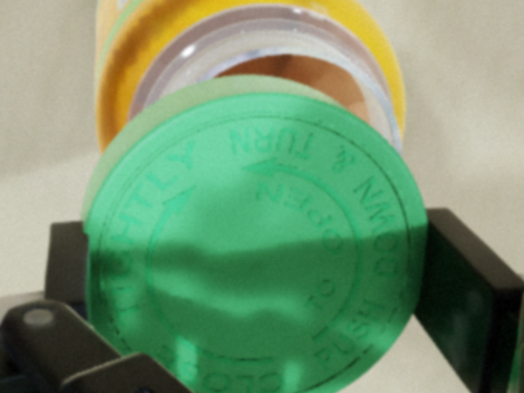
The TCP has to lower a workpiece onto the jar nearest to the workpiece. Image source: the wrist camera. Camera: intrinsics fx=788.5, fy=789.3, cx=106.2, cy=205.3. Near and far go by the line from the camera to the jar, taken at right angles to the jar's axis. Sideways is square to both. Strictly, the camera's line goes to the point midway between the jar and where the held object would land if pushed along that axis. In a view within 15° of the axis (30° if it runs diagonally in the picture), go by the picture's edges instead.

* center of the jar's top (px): (276, 171)
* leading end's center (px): (238, 234)
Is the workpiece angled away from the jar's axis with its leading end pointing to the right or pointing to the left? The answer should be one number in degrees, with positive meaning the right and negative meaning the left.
-4
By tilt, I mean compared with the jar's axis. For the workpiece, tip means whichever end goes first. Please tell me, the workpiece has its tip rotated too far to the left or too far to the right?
Too far to the left.
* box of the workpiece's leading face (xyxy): [79, 75, 396, 373]
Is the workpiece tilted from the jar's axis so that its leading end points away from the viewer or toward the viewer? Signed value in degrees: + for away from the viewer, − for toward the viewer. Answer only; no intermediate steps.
6
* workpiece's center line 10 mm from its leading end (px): (246, 251)
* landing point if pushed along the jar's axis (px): (223, 187)
